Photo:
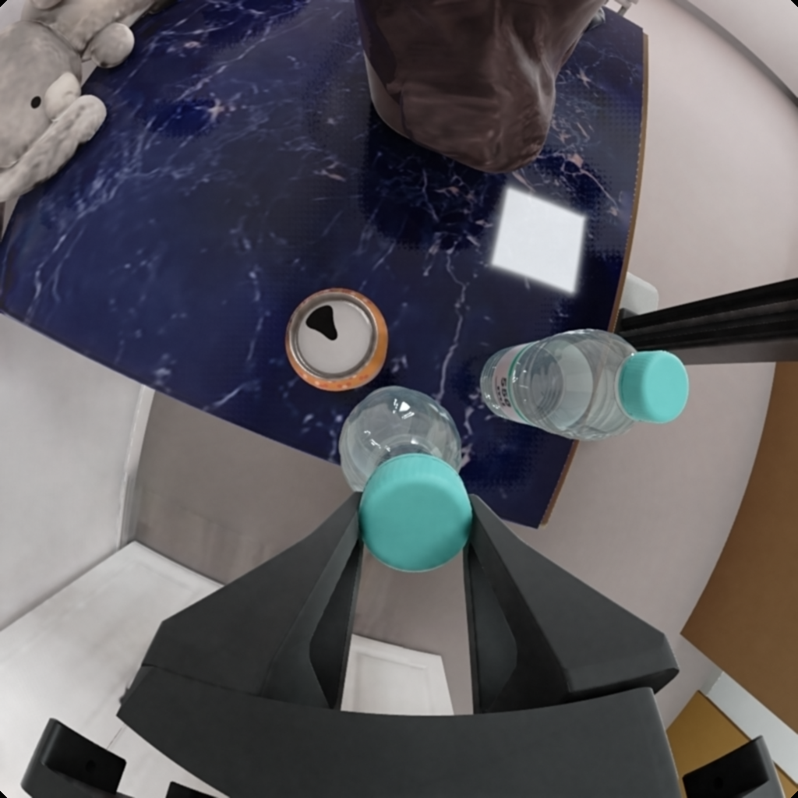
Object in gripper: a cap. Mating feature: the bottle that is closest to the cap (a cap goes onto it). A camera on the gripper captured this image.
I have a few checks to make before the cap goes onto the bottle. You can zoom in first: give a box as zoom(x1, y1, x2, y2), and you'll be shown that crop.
zoom(310, 380, 520, 590)
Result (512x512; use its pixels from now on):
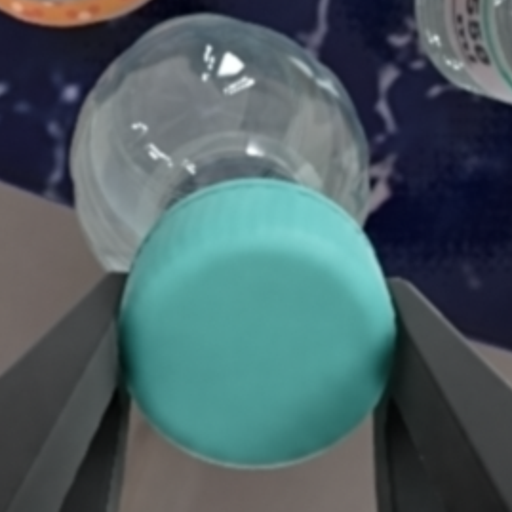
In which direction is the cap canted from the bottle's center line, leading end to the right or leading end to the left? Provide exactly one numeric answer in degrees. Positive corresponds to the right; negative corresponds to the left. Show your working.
Leading end at [254, 300]
10 mm back along its center line: [256, 333]
If it were straight, that would be at [261, 327]
The difference has a component of 5.7 px to the left
At about 8.84 px/mm, that's 5.7 / 8.84 = 0.6 mm
Its back end leans asin(0.6 / 10) = 3° that way, so its leading end points to the right
So: 3
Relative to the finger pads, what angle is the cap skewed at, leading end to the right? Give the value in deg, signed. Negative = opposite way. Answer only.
-1
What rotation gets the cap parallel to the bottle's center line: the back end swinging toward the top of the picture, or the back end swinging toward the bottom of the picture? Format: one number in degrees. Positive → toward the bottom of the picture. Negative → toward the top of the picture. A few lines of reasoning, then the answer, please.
Leading end at [254, 300]
10 mm back along its center line: [256, 333]
If it were straight, that would be at [261, 327]
The difference has a component of 6.0 px toward the bottom of the picture
At about 8.22 px/mm, that's 6.0 / 8.22 = 0.7 mm
Its back end leans asin(0.7 / 10) = 4° that way, so its leading end points toward the top of the picture
So: -4
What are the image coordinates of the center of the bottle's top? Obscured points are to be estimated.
[234, 230]
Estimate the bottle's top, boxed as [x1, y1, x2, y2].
[135, 131, 333, 323]
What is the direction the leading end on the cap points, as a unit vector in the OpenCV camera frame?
[0.02, -0.12, 0.99]
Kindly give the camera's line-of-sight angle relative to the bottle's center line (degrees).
14
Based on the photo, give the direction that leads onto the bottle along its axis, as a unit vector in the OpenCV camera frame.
[-0.04, -0.05, 1.00]
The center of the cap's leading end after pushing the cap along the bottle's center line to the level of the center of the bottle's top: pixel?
[235, 230]
